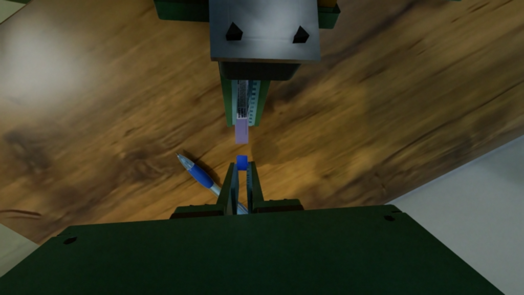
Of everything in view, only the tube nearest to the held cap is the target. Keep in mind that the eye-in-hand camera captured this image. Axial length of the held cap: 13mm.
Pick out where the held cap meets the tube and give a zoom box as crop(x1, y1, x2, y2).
crop(190, 90, 290, 190)
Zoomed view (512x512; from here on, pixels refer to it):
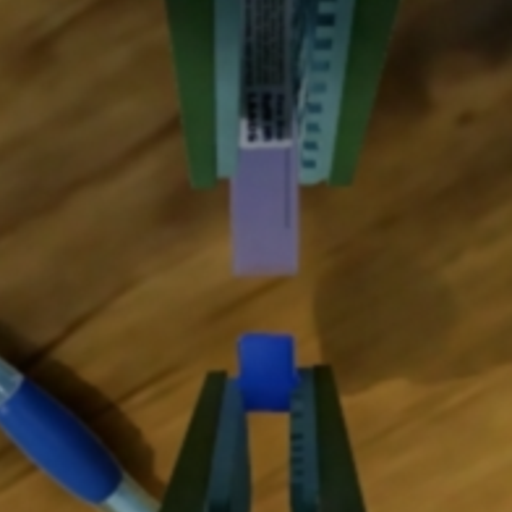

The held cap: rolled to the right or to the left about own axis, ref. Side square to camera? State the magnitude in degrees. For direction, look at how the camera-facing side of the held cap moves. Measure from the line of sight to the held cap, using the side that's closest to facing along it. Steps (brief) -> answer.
Across its leading end, its midline runs from [239, 336] to [293, 337]
Square to the camera, that would run from [238, 339] to [293, 335]
So it's rolled about 13° to the left
=> 13 degrees left

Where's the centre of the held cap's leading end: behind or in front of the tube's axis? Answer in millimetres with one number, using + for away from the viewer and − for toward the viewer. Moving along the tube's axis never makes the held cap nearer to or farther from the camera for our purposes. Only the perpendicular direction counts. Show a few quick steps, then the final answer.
Leading end at [266, 337], tube at [264, 269]
Gap along the axis ≈ 12.5 mm
Pushed straight in, it lands at [265, 270]
Its miss has a component of 0.4 px toward the viewer
Scale that way ≈ 2.6 px/mm
Offset = 0.4 / 2.6 = 0.2 mm
=> -0.2

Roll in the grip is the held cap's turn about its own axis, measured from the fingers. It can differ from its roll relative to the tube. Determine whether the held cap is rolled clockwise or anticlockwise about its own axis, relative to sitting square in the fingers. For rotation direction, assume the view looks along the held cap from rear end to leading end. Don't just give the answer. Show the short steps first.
Across its leading end, its midline runs from [239, 336] to [293, 337]
Square in the fingers, that would run from [238, 338] to [293, 336]
So it's rolled about 10° anticlockwise
=> anticlockwise

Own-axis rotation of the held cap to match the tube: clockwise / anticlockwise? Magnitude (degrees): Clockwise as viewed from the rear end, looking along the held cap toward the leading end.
15 degrees clockwise
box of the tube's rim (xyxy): [235, 264, 294, 275]
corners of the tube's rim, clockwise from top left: [235, 265], [292, 264], [294, 273], [236, 275]
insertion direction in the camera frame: [0.04, -0.90, -0.44]
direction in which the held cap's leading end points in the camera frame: [-0.02, -0.95, -0.31]
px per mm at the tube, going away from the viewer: 2.6
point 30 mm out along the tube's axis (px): [265, 424]
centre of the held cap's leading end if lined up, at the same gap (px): [265, 337]
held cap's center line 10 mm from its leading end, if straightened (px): [266, 388]
